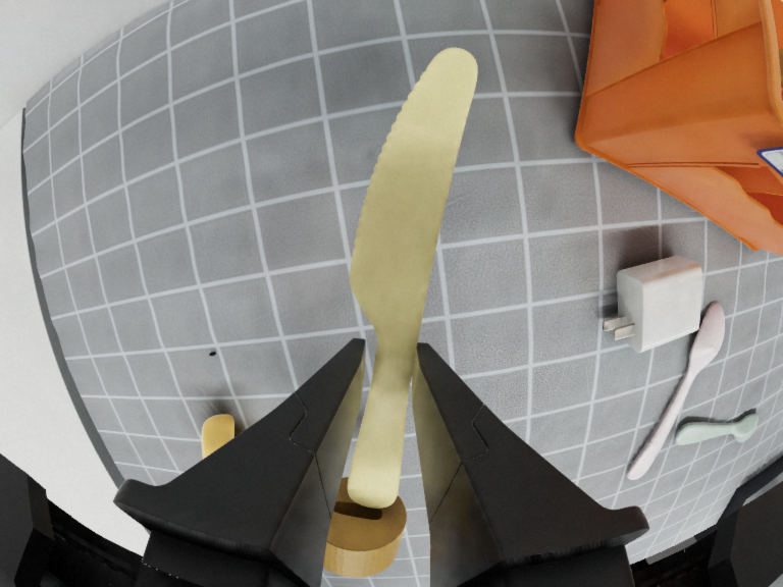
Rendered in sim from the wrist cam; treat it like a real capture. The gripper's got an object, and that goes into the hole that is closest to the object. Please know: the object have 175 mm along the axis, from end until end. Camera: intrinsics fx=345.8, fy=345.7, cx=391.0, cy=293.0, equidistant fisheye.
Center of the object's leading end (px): [370, 505]
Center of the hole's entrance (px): [357, 510]
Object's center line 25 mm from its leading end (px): [374, 476]
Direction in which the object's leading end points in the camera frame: [-0.12, 0.91, 0.40]
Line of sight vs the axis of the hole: 38.0 deg
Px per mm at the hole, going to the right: 2.2
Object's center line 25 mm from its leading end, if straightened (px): [374, 469]
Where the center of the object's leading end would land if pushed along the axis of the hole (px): [369, 508]

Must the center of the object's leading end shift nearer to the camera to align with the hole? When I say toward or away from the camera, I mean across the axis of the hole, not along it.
Yes

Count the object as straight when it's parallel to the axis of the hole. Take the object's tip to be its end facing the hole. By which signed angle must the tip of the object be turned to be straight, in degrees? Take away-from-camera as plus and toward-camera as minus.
-8.1°
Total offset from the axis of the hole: 6 mm
